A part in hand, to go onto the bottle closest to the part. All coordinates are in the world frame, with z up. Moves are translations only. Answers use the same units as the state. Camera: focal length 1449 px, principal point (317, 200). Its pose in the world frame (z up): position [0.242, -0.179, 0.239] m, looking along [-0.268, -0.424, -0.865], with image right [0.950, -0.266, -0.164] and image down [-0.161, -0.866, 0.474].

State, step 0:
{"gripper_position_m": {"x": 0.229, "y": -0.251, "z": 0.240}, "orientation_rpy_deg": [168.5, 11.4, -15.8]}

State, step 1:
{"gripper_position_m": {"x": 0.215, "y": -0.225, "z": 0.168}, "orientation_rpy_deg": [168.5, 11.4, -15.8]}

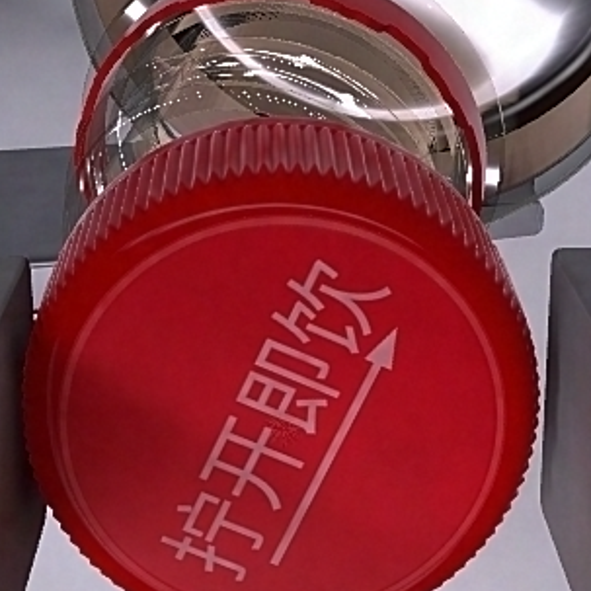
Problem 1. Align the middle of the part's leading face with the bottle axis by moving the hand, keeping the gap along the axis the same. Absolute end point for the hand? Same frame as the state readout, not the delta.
{"x": 0.213, "y": -0.221, "z": 0.168}

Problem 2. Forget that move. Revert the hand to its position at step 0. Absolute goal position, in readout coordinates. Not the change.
{"x": 0.229, "y": -0.251, "z": 0.240}

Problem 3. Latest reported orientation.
[168.5, 11.4, -15.8]
